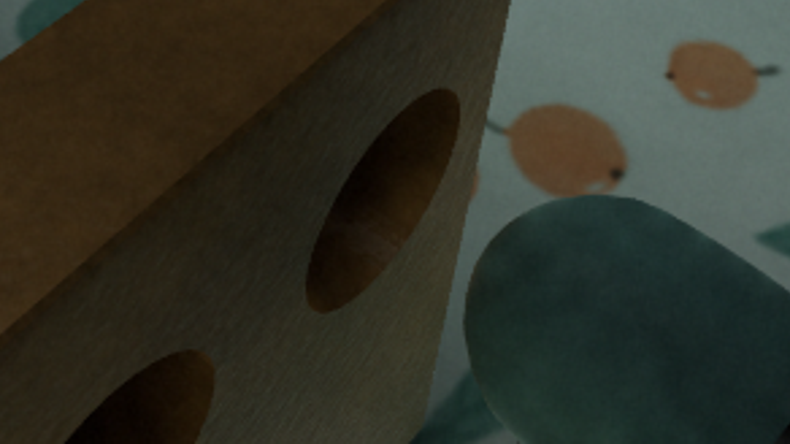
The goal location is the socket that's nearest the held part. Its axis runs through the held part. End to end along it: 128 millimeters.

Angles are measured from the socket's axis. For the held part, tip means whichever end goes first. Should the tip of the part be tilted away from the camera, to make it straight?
No
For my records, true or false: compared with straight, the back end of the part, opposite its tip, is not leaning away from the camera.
True
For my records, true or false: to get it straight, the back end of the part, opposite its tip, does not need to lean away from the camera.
False
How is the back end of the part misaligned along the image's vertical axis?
Tilted down
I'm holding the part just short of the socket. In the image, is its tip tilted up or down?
Up
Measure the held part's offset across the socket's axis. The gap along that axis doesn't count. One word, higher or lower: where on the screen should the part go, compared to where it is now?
lower
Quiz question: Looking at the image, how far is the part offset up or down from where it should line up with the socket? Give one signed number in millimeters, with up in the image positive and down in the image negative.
+1.9 mm
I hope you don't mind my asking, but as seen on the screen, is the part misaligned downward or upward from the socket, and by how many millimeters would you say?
Upward, 1.9 mm
